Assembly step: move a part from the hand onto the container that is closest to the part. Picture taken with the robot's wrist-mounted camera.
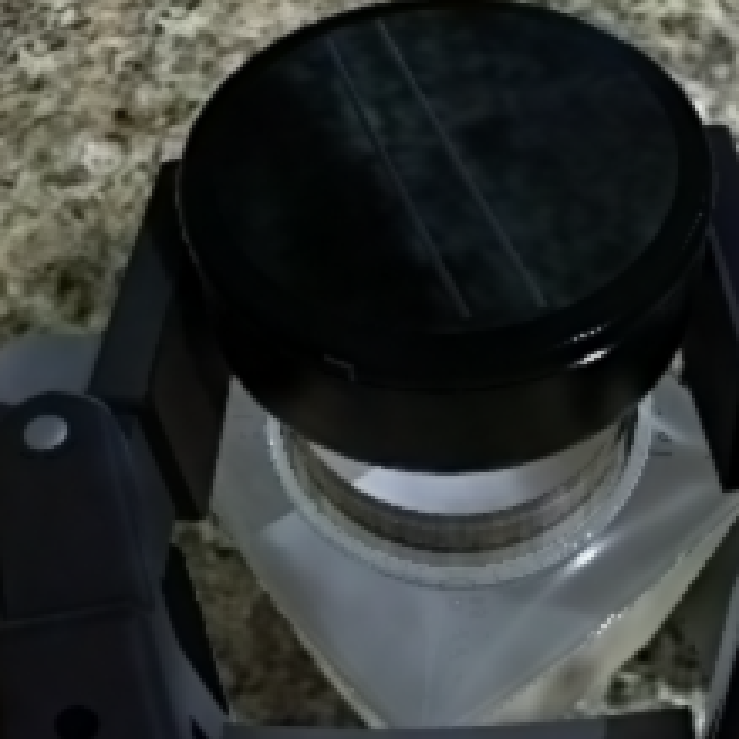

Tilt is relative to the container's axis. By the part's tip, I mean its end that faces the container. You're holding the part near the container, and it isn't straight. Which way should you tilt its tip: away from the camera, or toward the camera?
away
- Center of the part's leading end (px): (449, 267)
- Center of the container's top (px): (456, 354)
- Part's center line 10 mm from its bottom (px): (447, 208)
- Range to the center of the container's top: 14.2 cm
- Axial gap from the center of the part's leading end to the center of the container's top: 23.9 mm
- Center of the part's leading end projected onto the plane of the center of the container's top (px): (454, 360)
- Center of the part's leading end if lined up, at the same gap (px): (451, 260)
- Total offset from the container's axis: 0.9 mm
